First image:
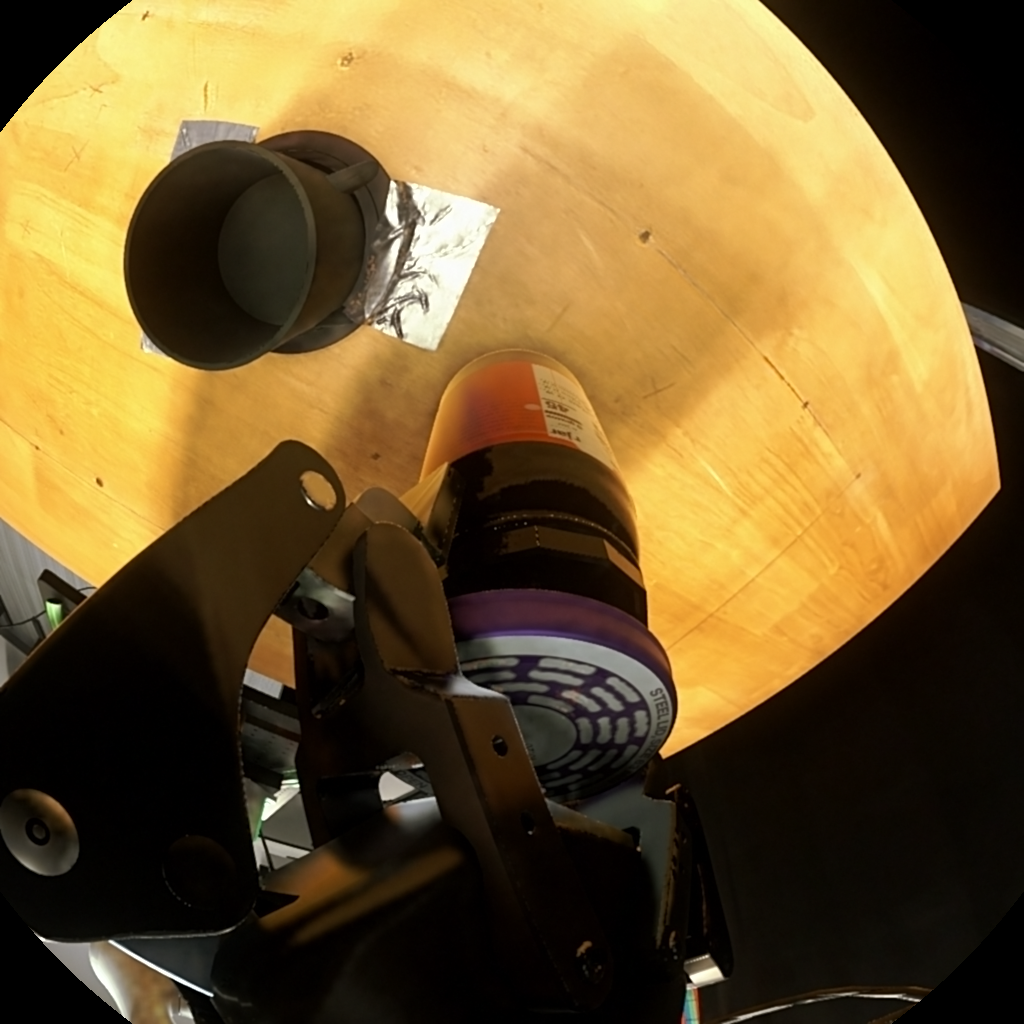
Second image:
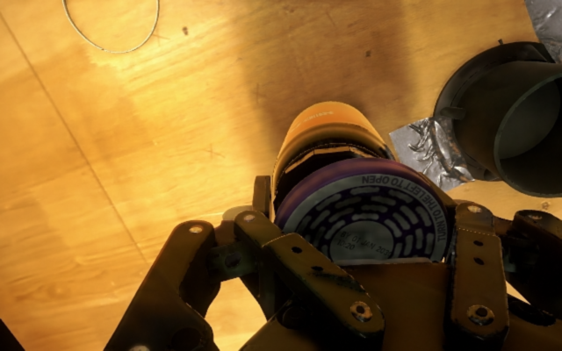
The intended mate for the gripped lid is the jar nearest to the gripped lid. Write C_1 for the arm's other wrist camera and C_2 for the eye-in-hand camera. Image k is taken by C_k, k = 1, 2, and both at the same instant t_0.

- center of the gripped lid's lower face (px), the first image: (515, 711)
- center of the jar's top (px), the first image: (531, 637)
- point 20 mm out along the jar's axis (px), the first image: (538, 707)
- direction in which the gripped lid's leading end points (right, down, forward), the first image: [-0.02, -0.46, 0.89]
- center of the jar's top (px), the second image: (337, 212)
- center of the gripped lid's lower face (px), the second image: (356, 235)
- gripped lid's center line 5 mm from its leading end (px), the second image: (359, 243)
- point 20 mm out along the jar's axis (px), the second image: (340, 234)
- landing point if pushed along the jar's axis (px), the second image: (351, 209)
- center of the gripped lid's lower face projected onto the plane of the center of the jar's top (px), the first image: (511, 628)
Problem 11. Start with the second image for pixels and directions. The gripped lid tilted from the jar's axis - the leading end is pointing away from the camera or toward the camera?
toward
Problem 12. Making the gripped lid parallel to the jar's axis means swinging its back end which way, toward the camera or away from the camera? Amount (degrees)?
toward, 6°
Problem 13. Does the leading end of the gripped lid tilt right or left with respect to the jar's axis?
left
